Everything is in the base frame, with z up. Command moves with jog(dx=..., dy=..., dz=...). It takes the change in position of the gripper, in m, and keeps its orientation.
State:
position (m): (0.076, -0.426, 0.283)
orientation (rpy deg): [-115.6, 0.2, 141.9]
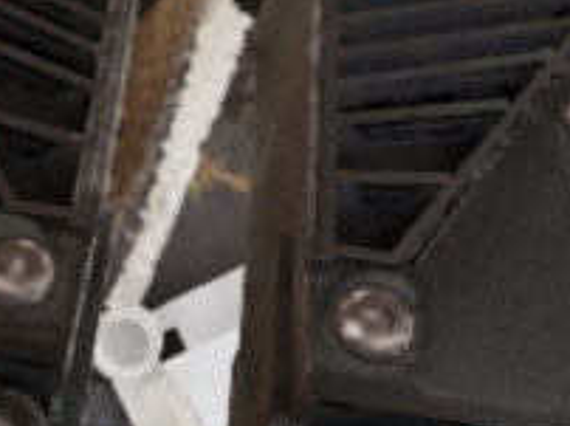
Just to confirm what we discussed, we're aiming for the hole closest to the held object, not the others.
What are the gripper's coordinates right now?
(0.076, -0.426, 0.283)
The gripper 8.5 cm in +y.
jog(dx=0.000, dy=0.085, dz=0.000)
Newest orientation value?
[-115.6, 0.2, 141.9]
